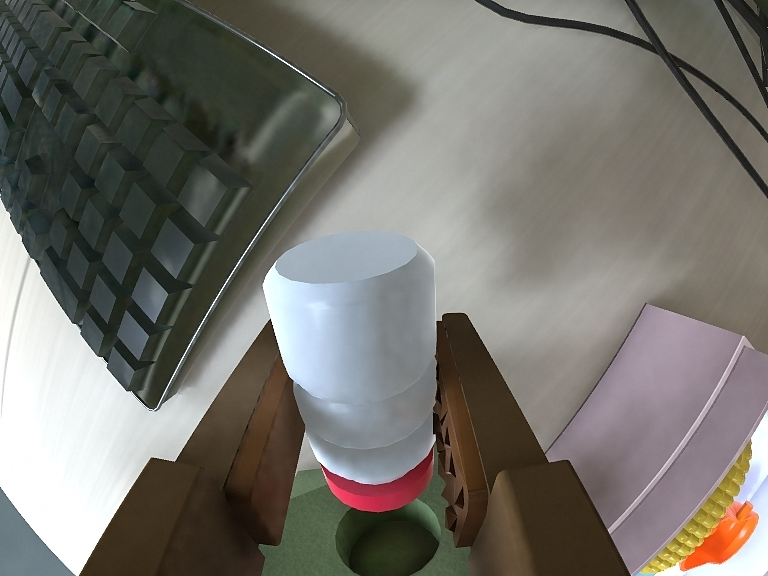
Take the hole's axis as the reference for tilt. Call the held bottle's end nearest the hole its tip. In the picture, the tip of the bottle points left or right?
left
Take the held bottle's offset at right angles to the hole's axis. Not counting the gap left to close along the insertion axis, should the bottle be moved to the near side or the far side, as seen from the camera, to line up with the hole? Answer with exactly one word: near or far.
near
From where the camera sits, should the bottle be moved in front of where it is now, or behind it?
in front
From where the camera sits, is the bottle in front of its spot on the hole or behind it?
behind
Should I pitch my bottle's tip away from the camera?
No.
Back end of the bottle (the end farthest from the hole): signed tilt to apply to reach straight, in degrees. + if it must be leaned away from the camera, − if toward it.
3°
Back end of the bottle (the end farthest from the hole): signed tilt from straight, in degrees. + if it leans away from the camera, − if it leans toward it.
-3°
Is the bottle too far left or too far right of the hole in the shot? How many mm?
Right, 2.2 mm
